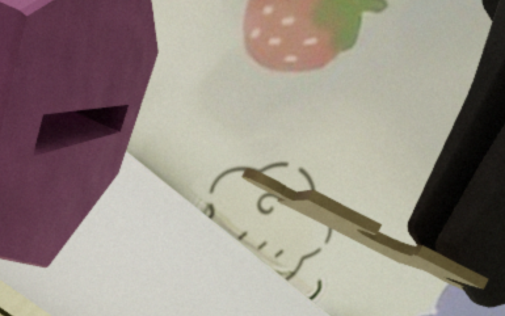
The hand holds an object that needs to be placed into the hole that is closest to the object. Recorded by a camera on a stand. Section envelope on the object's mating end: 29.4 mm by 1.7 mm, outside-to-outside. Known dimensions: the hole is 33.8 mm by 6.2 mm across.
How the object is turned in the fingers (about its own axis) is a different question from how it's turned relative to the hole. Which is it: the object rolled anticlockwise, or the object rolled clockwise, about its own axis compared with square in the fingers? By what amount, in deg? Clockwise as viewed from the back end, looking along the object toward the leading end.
anticlockwise, 1°

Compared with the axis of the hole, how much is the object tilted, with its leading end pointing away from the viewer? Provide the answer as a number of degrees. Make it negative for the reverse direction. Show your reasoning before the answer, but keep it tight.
If it were straight, the object would be seen about 90° from end-on
It's seen about 93° from end-on
Its back end leans 93 - 90 = 3° away from the viewer, so its leading end points toward the viewer
Answer: -3

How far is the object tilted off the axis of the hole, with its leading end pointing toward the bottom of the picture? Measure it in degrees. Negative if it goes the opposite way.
-3

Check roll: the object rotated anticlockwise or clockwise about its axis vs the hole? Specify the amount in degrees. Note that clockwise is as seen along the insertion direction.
clockwise, 18°
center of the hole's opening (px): (90, 125)
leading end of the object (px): (243, 172)
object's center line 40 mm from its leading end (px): (437, 270)
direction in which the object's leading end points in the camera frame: [-0.89, -0.44, -0.09]
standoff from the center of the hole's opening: 27.8 mm
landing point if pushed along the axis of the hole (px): (97, 108)
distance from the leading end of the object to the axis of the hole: 3.1 mm
